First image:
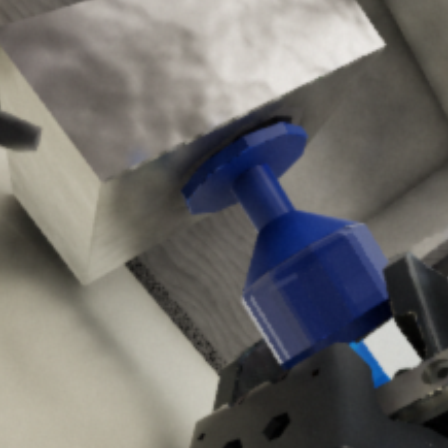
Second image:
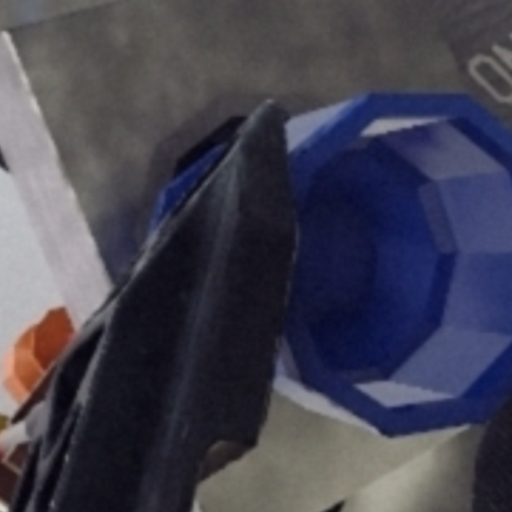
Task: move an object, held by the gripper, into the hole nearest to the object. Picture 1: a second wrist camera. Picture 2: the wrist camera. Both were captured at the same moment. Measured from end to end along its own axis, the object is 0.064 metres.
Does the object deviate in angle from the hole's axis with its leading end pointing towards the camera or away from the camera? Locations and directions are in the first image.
Away

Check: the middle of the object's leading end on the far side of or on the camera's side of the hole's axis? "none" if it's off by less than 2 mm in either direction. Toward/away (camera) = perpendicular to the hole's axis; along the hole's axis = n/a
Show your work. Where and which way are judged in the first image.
The first image: leading end at (242, 165), hole at (237, 159)
The second image: leading end at (259, 259), hole at (277, 226)
Let g be the gap along the axis, d the offset away from the first image's camera, and s the offset to the right in the first image
s ≈ 0.1 mm
In the first image it looks 2.4 mm out along the axis: 0.97 g + 0.24 d = 2.4
In the second image it looks -5.1 mm out along the axis: 0.38 g + 0.78 d - 0.49 s = -5.1
Solving: g = 4.6 mm, d = -8.7 mm
So: Camera's side
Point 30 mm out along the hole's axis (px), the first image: (291, 234)
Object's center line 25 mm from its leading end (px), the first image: (284, 233)
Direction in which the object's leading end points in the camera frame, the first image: [-0.52, -0.85, 0.00]
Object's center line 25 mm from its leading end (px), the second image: (313, 259)
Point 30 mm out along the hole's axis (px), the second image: (342, 201)
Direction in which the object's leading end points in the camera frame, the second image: [-0.49, 0.05, 0.87]
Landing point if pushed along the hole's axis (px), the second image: (251, 261)
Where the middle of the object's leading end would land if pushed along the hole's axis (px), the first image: (233, 153)

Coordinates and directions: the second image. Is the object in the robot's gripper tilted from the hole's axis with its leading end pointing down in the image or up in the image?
Up

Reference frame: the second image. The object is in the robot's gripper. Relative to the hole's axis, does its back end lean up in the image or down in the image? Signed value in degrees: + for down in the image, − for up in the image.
6
